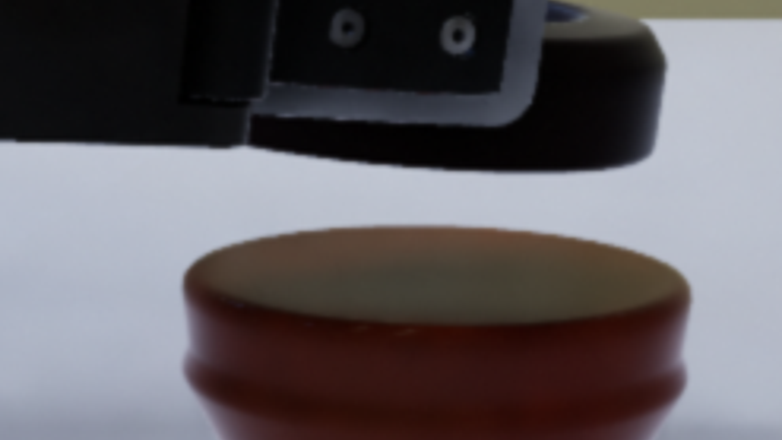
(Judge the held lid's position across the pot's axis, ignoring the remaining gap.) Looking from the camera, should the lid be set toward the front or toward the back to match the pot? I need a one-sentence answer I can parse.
It should be set toward the back.
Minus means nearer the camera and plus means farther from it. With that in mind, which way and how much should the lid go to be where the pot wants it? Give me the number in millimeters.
+3.9 mm
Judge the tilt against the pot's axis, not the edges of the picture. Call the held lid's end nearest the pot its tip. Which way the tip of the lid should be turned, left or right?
It should be turned to the right.
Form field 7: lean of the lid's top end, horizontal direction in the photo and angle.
Right, 4.1°
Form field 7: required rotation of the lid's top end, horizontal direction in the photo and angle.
Left, 4.1°
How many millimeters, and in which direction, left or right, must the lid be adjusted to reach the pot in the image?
5.8 mm, right
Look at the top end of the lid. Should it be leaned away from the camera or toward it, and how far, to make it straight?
Toward the camera, 2.8 degrees
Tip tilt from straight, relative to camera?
2.8° toward the camera.
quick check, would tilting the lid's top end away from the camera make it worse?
yes
